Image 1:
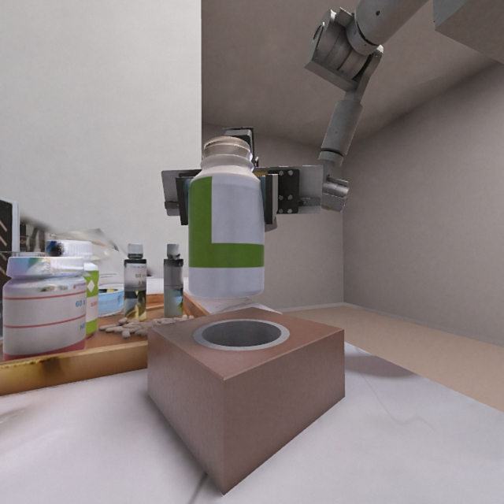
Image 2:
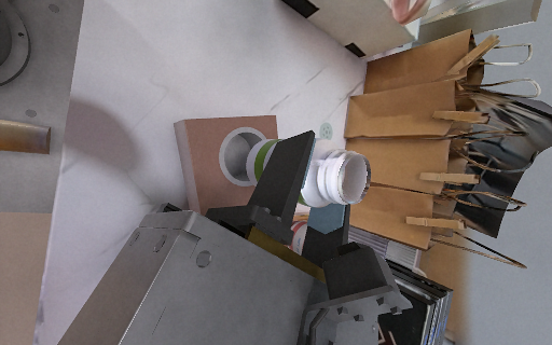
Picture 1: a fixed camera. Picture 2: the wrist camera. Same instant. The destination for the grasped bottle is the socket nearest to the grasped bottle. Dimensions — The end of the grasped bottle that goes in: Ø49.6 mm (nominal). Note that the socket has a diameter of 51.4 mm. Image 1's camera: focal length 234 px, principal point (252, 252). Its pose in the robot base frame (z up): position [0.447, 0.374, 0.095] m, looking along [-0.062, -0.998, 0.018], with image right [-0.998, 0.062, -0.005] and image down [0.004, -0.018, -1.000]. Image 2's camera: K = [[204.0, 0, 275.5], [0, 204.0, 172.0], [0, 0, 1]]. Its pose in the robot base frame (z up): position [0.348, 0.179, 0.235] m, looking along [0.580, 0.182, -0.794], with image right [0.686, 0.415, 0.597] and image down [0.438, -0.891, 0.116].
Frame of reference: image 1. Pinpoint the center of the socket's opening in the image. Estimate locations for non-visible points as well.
(241, 331)

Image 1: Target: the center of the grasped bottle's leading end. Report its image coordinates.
(226, 292)

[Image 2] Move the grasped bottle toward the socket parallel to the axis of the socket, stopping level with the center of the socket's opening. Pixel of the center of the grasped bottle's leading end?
(253, 162)

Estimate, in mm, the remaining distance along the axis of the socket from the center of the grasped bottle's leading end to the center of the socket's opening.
25.5 mm

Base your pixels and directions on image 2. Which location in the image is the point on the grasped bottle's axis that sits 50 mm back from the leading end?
(303, 170)

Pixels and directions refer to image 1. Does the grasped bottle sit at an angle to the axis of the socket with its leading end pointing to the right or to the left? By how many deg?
0°

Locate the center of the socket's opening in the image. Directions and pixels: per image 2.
(247, 157)

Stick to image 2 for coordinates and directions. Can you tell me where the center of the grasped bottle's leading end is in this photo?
(267, 164)

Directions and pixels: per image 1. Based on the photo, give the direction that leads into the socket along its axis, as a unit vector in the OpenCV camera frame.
[0.01, 1.00, -0.02]

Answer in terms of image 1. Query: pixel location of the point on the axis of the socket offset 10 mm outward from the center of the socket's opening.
(241, 316)

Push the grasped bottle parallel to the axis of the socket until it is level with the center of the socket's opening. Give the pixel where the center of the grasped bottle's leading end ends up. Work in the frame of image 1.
(227, 331)

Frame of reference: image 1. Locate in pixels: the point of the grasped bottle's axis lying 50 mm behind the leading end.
(227, 217)

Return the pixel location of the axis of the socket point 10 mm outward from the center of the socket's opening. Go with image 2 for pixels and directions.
(252, 157)
